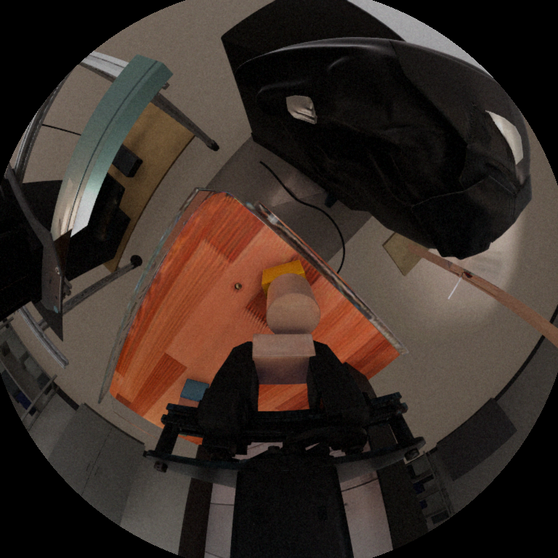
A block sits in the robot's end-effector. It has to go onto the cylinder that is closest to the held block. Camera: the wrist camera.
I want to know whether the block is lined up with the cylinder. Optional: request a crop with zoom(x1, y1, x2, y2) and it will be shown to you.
zoom(220, 280, 350, 410)
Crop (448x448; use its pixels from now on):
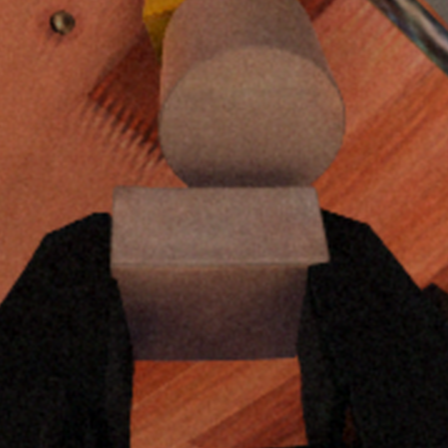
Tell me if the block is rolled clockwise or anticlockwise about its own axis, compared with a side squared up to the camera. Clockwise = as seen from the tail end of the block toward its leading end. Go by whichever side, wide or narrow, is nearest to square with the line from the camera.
Clockwise
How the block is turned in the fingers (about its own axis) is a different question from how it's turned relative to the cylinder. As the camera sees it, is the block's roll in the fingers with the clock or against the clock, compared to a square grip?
with the clock
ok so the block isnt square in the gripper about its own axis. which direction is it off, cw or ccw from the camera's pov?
cw
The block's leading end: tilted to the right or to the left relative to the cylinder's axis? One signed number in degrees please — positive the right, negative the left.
0
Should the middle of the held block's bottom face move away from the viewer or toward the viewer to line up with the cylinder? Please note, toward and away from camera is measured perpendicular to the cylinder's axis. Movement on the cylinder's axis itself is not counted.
Toward
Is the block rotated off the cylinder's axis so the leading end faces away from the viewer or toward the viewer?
Toward
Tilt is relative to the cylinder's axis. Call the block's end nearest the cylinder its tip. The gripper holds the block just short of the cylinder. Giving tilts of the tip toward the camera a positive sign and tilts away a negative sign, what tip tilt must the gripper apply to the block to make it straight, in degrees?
-12°
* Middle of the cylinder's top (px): (253, 132)
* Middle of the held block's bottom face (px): (208, 242)
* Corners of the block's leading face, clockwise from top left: (112, 181), (316, 182), (286, 289), (117, 290)
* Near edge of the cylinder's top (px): (246, 46)
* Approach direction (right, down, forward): [-0.03, -0.36, 0.93]
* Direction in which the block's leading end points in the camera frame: [-0.05, -0.55, 0.83]
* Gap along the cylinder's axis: 4 mm
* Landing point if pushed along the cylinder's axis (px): (207, 225)
